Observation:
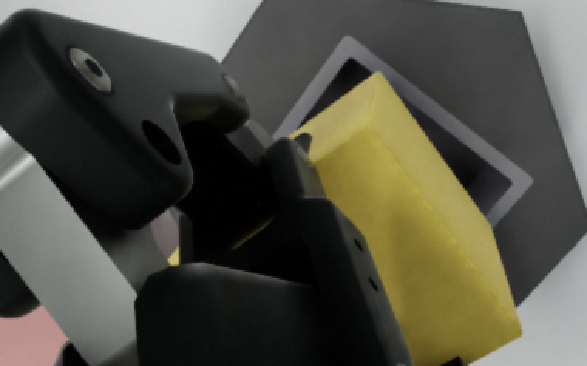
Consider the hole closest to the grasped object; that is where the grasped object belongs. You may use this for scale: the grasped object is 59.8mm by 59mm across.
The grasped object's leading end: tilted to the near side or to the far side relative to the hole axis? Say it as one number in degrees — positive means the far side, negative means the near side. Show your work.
If it were straight, the grasped object would be seen about 17° from end-on
It's seen about 22° from end-on
Its back end leans 22 - 17 = 5° to the far side, so its leading end points to the near side
Answer: -5
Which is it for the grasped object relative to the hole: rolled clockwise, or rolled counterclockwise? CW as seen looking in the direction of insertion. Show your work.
Across its leading end, its midline runs from (298, 127) to (413, 274)
Matched to the hole, that would run from (279, 147) to (433, 258)
So it's rolled about 17° clockwise
Answer: Clockwise
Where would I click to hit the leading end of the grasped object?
(358, 204)
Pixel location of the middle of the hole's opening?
(371, 200)
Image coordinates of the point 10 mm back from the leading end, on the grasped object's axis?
(356, 216)
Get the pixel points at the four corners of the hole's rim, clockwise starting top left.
(350, 55), (514, 182), (389, 325), (232, 216)
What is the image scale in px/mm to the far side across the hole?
3.0
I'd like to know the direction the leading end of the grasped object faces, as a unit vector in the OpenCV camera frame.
[0.07, -0.39, 0.92]
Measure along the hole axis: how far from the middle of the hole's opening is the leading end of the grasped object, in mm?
8.0 mm
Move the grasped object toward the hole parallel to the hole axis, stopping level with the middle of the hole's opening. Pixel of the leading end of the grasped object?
(359, 197)
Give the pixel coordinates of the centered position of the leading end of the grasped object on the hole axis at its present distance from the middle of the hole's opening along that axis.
(371, 207)
